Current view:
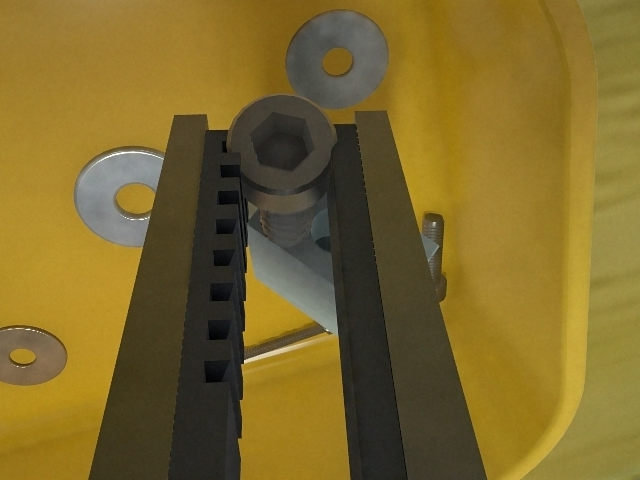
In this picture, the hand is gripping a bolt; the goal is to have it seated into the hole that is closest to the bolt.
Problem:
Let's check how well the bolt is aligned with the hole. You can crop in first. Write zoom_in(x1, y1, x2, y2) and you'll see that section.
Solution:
zoom_in(150, 120, 400, 370)
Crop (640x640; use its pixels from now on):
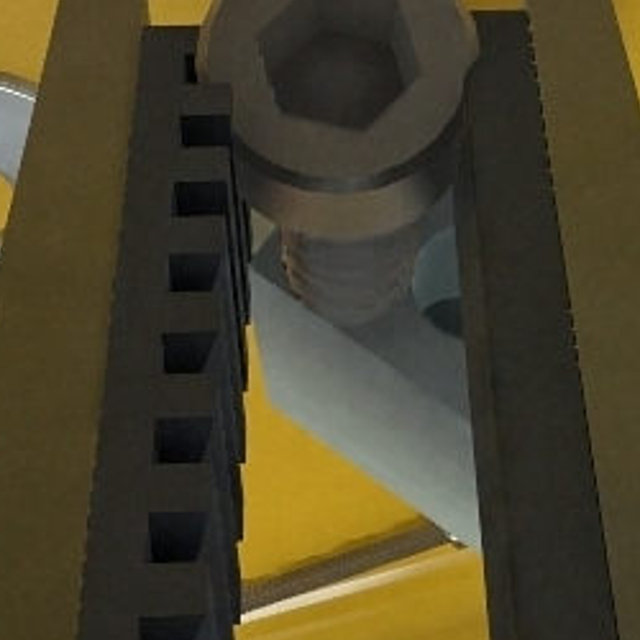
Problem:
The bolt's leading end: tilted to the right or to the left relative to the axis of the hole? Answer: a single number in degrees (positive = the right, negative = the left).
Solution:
1
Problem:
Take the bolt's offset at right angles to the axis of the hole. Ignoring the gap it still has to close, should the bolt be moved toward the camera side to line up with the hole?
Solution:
No
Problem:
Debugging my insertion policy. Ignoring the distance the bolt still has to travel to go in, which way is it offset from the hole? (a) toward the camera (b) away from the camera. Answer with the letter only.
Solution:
a
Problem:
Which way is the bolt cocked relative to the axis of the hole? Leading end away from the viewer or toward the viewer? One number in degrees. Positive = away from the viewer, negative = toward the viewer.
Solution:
1
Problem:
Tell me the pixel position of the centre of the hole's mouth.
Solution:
[473, 280]
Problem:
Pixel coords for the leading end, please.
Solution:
[349, 263]
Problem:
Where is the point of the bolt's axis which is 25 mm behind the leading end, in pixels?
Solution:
[340, 90]
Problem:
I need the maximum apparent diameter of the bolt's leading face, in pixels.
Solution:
132 px
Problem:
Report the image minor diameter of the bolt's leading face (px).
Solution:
125 px
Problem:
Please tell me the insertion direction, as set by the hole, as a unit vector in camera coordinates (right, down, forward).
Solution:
[-0.04, 0.28, 0.96]
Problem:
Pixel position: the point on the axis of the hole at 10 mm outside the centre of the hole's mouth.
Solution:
[483, 232]
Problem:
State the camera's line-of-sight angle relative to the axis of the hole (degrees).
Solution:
18 degrees
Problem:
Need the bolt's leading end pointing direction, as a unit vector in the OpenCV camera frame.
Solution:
[-0.03, 0.27, 0.96]
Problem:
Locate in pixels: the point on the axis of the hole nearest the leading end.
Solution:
[491, 192]
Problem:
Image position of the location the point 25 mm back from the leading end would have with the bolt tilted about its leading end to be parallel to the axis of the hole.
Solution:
[348, 85]
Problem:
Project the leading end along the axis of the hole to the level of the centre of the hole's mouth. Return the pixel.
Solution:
[350, 343]
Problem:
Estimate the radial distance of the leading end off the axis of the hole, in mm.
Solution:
9.2 mm
